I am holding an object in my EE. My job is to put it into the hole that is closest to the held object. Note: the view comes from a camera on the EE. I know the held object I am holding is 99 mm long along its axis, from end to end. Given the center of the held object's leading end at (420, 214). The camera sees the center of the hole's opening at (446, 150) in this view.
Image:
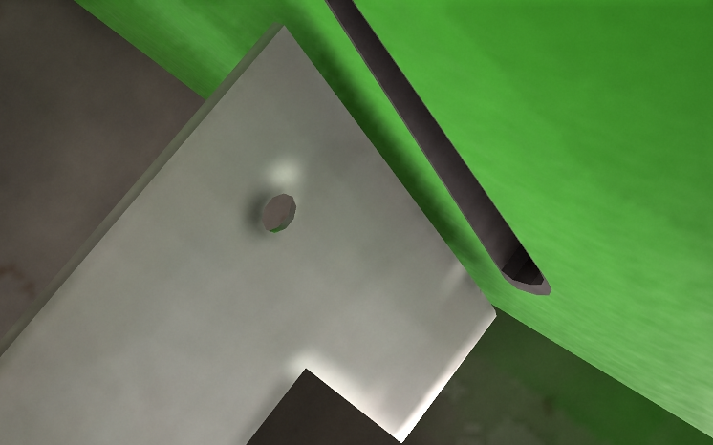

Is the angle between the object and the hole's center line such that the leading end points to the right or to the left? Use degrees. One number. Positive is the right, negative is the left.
1
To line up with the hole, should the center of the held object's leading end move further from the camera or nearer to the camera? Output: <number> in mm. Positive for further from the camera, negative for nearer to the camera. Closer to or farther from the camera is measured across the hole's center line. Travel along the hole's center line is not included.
-11.6
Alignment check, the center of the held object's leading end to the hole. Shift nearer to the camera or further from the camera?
nearer
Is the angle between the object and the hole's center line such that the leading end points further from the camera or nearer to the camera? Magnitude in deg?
further, 1°
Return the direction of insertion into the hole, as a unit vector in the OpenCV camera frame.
[0.61, -0.78, 0.14]
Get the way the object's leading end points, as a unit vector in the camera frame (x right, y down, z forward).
[0.62, -0.77, 0.16]
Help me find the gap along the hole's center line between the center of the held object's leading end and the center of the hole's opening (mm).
3.0 mm
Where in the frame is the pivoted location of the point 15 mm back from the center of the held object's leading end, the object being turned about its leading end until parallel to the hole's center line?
(321, 344)
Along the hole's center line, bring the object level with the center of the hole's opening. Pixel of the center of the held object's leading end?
(439, 189)
